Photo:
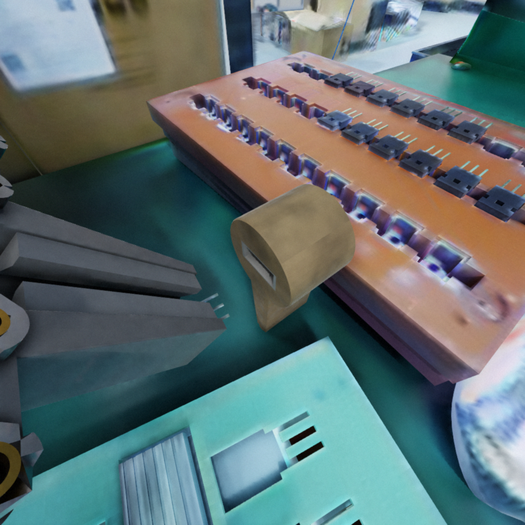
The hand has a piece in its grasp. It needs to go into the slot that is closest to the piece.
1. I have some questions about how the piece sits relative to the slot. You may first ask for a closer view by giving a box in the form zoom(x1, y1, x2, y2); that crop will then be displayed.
zoom(180, 220, 290, 330)
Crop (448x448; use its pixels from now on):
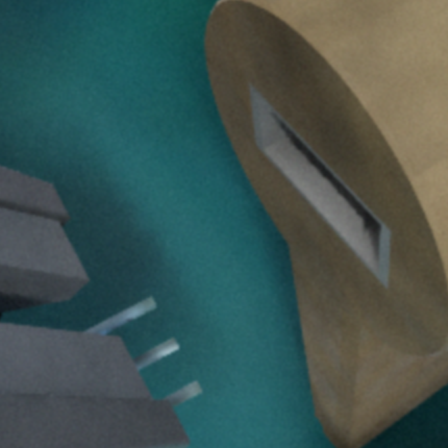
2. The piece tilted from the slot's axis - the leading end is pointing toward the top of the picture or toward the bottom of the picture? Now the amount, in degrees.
5° down
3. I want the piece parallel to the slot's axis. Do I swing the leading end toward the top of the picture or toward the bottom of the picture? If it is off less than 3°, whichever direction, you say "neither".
up
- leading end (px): [176, 342]
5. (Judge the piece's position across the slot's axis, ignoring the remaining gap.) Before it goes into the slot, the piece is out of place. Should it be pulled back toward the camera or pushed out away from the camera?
Pulled back
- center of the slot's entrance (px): [317, 184]
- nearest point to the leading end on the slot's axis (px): [160, 281]
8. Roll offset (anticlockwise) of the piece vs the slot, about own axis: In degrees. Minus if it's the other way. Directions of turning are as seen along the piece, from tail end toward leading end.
-4
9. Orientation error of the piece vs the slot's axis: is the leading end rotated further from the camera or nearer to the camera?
nearer
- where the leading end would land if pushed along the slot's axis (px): [317, 251]
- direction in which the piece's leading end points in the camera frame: [0.86, -0.44, 0.24]
